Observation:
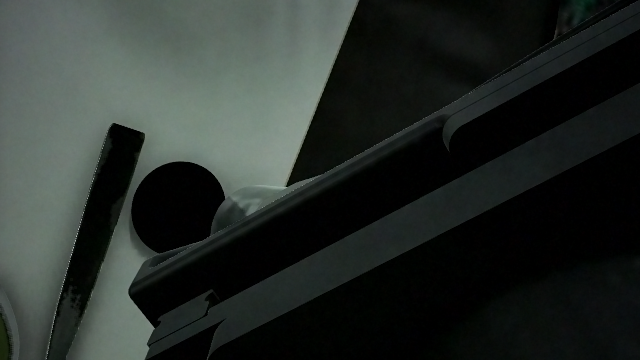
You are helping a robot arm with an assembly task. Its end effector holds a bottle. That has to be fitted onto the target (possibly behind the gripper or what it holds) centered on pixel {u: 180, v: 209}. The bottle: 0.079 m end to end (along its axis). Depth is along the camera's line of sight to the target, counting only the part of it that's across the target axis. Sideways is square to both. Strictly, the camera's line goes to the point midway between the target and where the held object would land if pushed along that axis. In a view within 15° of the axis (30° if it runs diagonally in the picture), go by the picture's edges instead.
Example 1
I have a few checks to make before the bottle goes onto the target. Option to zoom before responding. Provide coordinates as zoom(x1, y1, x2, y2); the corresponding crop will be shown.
zoom(80, 70, 360, 350)
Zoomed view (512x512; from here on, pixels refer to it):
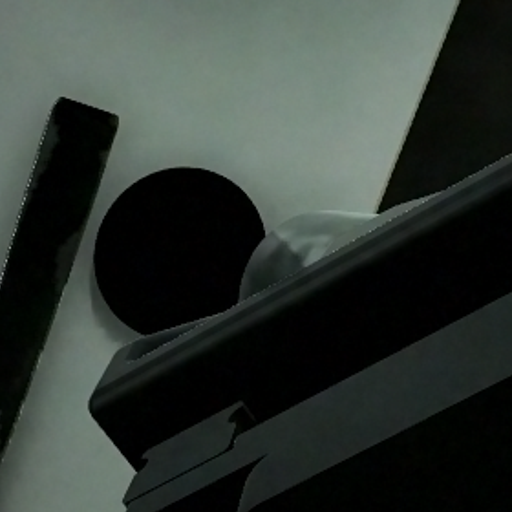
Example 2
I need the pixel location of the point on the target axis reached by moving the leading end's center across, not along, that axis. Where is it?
[222, 273]
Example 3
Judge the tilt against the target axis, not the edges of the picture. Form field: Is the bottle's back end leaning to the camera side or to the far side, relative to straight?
The back end leans 3.5° to the camera side.
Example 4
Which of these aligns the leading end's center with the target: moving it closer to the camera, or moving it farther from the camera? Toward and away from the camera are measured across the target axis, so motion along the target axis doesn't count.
closer
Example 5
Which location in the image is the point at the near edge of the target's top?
[104, 218]
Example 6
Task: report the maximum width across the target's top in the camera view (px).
179
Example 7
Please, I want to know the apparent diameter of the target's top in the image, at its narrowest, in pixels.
166
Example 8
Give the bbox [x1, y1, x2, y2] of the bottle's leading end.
[238, 210, 403, 388]
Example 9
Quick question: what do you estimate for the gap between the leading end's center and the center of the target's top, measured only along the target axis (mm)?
21
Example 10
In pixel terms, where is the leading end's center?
[324, 299]
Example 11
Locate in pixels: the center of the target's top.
[184, 255]
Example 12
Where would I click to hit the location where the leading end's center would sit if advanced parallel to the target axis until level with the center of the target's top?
[280, 279]
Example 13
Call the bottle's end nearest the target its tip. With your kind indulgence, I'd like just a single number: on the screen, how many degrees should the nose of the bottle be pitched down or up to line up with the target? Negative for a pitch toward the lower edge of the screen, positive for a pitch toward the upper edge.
+4.0°
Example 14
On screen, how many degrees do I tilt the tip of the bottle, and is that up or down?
4.0°, up
